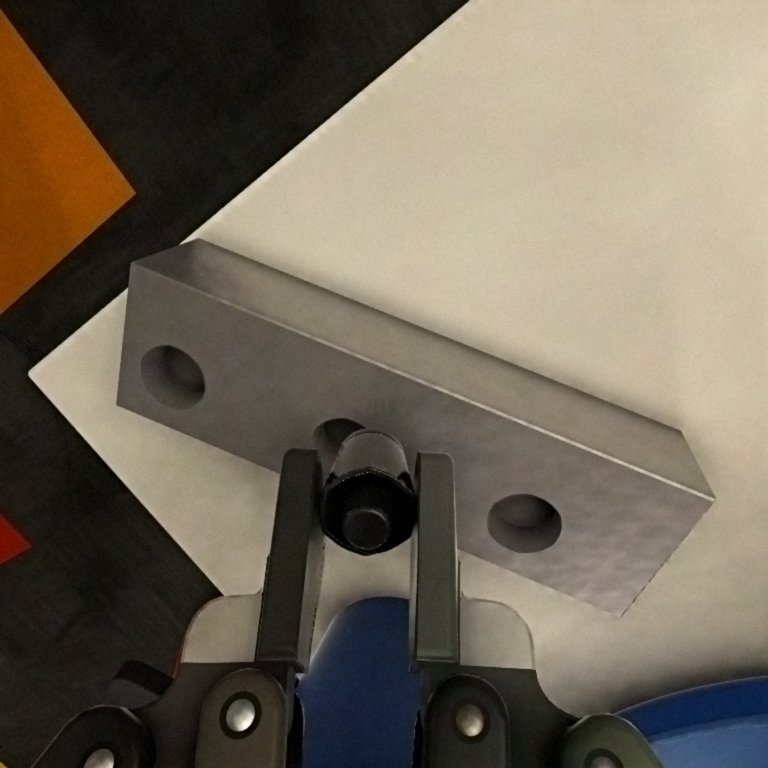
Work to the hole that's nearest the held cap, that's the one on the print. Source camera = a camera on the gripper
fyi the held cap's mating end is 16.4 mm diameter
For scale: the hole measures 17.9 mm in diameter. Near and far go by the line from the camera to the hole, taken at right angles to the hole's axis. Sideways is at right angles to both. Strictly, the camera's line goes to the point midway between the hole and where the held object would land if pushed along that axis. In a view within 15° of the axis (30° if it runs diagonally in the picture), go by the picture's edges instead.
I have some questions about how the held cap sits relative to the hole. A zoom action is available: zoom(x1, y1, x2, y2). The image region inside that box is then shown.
zoom(280, 330, 510, 560)
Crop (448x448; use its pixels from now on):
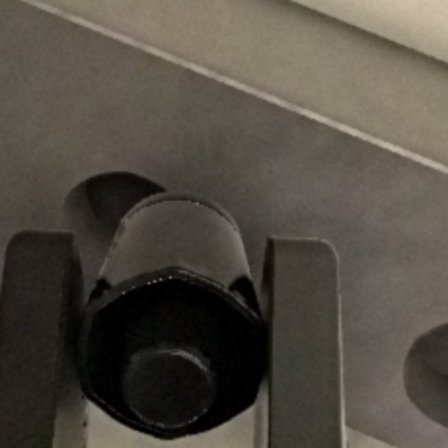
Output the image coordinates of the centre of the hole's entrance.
[126, 233]
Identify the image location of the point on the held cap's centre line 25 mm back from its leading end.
[169, 371]
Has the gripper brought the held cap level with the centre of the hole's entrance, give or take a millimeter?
no
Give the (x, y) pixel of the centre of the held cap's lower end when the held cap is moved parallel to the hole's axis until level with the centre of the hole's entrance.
[199, 200]
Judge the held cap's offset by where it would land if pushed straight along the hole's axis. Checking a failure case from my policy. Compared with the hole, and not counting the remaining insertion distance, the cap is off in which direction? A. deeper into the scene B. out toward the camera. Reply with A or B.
B
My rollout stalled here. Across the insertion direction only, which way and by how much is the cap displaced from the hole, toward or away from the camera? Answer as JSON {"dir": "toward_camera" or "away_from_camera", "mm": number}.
{"dir": "toward_camera", "mm": 9}
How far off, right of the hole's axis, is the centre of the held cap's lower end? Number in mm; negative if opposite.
6
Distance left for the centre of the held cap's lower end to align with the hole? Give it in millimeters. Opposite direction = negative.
6
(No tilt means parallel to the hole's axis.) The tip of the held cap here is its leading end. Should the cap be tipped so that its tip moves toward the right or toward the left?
Its tip should move toward the right.
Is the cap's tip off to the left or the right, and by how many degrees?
The left, 9°
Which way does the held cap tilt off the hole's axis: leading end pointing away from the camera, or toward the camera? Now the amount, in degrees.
away, 10 degrees
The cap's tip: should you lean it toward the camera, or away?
toward
